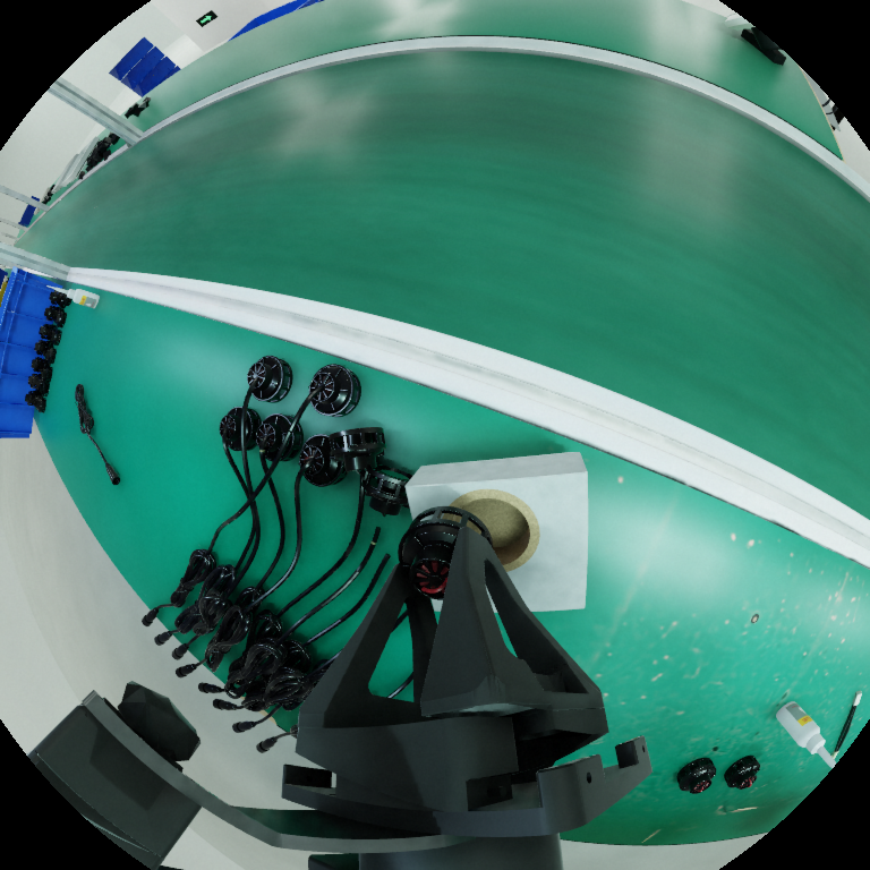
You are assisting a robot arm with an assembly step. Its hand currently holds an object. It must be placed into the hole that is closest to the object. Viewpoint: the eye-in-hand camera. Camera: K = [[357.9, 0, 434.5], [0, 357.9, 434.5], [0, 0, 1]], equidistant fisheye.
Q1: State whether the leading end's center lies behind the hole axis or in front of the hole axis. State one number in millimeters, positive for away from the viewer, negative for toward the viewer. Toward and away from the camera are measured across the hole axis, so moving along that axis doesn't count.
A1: -3.5
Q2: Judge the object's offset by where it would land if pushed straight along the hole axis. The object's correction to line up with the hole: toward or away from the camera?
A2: Away
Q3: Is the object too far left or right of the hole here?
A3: left
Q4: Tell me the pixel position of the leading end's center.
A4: [449, 543]
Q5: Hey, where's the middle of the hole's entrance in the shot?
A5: [489, 534]
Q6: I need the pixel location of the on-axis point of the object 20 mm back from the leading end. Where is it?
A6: [439, 571]
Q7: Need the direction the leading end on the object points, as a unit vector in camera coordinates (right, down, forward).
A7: [0.24, -0.30, 0.92]
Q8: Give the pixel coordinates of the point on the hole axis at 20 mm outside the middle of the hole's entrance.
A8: [484, 557]
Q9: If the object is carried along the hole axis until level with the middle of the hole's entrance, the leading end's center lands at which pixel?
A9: [459, 519]
